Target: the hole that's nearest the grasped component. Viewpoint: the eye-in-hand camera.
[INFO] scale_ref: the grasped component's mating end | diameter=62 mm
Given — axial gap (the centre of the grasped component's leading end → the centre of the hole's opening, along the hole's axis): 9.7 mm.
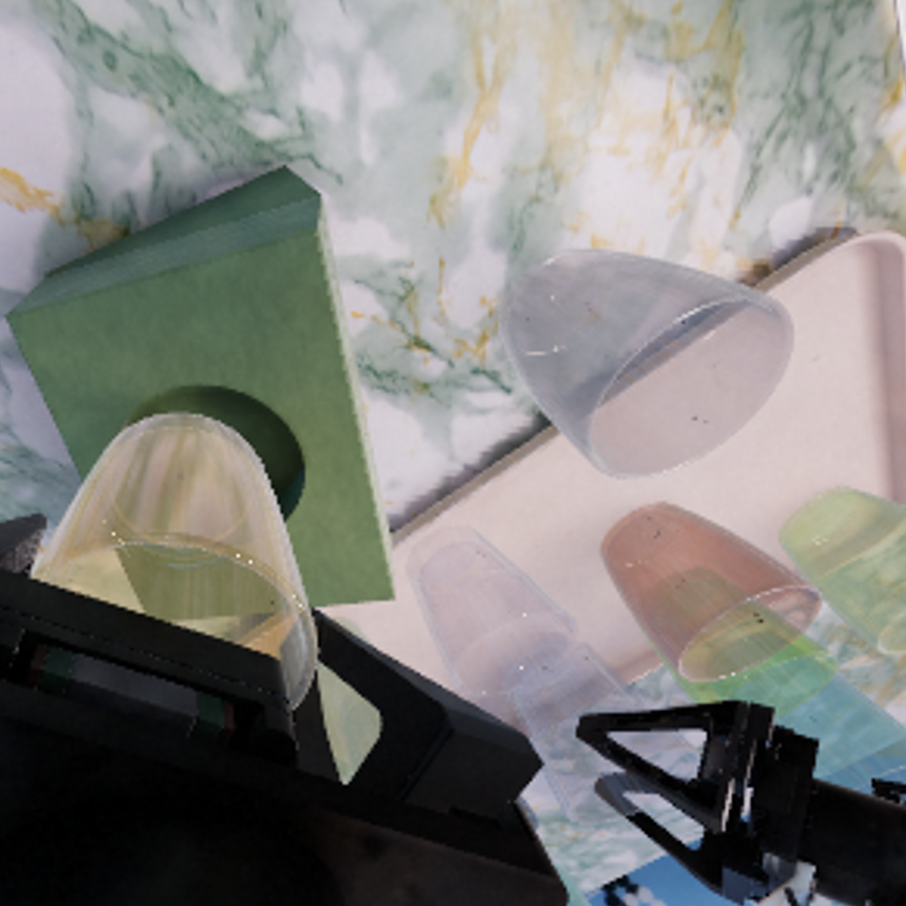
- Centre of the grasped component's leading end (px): (181, 484)
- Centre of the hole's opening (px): (208, 472)
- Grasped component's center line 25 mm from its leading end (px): (176, 528)
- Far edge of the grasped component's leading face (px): (163, 546)
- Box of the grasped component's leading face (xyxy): [100, 411, 262, 548]
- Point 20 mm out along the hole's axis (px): (198, 506)
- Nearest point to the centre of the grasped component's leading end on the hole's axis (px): (203, 488)
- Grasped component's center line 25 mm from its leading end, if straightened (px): (166, 529)
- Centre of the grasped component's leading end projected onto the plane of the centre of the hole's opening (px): (186, 468)

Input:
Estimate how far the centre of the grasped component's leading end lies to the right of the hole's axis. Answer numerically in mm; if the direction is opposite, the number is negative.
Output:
-7.5

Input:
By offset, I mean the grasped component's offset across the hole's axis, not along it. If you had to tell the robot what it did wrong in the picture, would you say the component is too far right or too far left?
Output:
I'd say it's too far left.

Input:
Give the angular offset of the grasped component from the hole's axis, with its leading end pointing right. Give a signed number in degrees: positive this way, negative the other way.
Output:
-7

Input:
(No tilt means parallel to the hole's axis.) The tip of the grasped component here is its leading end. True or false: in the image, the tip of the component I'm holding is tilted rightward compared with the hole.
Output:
False

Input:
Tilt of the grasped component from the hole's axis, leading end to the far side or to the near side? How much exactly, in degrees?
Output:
Far side, 4°
